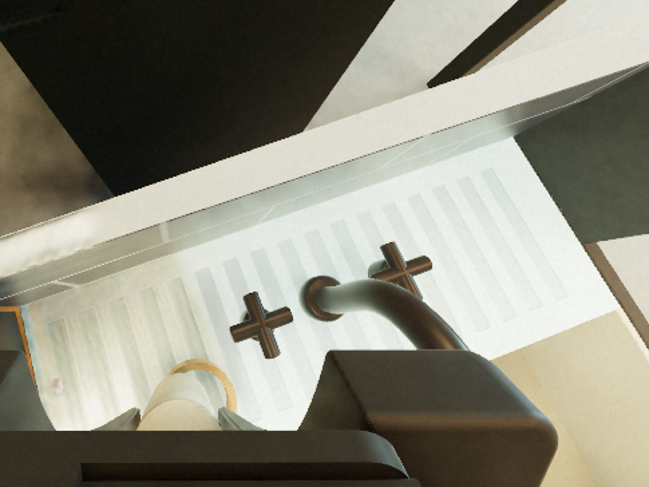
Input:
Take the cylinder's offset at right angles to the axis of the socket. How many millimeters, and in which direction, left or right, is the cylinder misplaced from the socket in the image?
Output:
9.6 mm, left

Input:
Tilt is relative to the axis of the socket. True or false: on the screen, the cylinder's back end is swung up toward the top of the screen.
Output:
True
